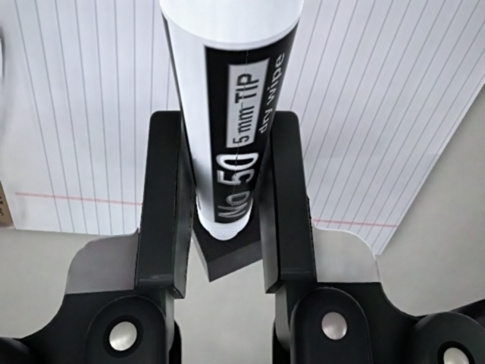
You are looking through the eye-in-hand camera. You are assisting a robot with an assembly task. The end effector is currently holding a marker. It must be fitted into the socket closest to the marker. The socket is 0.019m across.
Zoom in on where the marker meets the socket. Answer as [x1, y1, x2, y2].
[110, 90, 340, 320]
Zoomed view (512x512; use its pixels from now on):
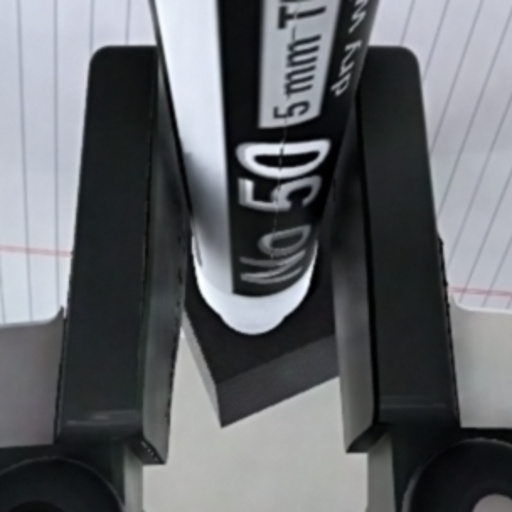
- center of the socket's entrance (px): x=272, y=261
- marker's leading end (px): x=253, y=298
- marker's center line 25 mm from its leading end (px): x=255, y=236
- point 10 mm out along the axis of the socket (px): x=274, y=238
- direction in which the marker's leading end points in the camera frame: [-0.06, 0.44, 0.90]
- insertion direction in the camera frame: [-0.06, 0.45, 0.89]
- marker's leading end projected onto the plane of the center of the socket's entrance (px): x=252, y=315
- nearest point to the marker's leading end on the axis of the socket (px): x=273, y=240

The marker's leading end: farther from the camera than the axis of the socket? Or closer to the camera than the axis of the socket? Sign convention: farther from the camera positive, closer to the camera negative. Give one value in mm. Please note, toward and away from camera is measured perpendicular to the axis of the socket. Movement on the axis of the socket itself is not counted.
-10.4

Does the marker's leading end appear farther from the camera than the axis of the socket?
no

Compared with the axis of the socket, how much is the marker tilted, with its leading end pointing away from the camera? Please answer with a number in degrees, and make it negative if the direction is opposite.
1

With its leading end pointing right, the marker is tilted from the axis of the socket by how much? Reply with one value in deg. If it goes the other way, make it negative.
0
